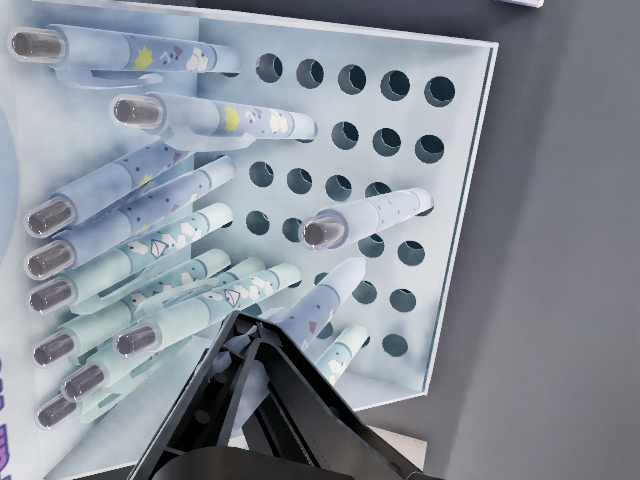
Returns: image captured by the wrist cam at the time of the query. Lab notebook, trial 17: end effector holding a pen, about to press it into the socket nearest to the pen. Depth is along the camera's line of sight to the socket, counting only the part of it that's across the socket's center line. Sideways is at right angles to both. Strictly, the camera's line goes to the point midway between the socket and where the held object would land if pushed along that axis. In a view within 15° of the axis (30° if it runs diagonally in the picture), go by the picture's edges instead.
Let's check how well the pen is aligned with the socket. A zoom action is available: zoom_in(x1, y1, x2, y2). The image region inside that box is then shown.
zoom_in(310, 190, 420, 300)
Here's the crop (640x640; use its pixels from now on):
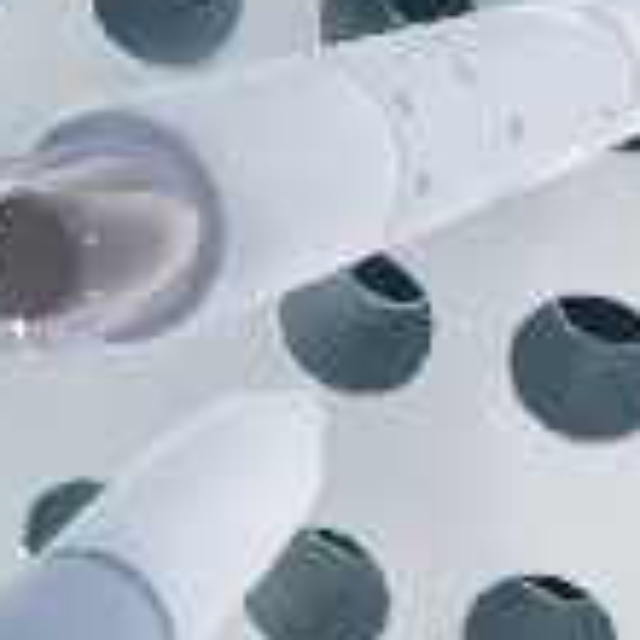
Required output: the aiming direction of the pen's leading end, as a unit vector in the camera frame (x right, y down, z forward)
[0.31, -0.22, 0.93]
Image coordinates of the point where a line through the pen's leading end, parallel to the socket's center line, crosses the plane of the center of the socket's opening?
[353, 318]
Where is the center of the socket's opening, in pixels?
[354, 324]
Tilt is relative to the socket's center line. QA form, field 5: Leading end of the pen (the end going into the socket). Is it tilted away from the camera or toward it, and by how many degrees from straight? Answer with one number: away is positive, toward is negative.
5°
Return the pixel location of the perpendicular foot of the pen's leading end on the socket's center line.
[305, 414]
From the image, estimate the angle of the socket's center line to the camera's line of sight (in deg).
23 degrees
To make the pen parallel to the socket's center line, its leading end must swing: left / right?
Left
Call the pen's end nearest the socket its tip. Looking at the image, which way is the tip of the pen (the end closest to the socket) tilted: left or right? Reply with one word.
right
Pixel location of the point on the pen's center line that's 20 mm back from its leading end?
[227, 488]
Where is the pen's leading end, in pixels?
[304, 408]
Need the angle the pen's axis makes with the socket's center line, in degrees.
7 degrees
